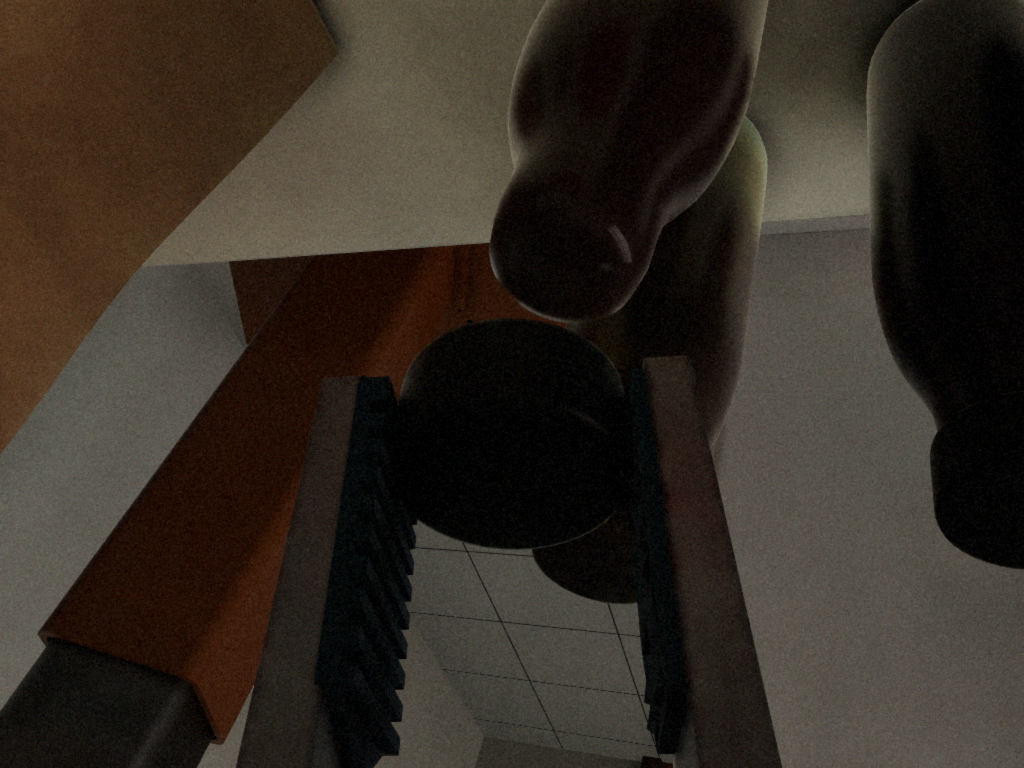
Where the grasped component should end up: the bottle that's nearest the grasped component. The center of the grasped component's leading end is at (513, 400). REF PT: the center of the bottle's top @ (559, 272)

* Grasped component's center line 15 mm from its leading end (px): (509, 483)
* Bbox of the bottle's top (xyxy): [496, 216, 623, 323]
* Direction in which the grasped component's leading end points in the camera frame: [0.03, -0.70, 0.71]
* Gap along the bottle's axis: 26.9 mm
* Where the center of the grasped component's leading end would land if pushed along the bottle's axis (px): (557, 285)
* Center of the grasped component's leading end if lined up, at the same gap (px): (513, 387)
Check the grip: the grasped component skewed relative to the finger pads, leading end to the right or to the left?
Right
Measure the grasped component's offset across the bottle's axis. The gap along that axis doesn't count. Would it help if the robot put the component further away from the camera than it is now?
No
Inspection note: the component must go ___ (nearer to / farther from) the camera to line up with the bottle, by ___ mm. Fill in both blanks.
Nearer to, 2.7 mm
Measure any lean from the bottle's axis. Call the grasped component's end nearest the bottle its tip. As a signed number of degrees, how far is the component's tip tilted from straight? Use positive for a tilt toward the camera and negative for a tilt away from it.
-4°
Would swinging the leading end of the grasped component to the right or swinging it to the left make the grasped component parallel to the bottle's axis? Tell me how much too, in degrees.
Right, 13°
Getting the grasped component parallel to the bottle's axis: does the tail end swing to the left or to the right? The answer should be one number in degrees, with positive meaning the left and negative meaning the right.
+13
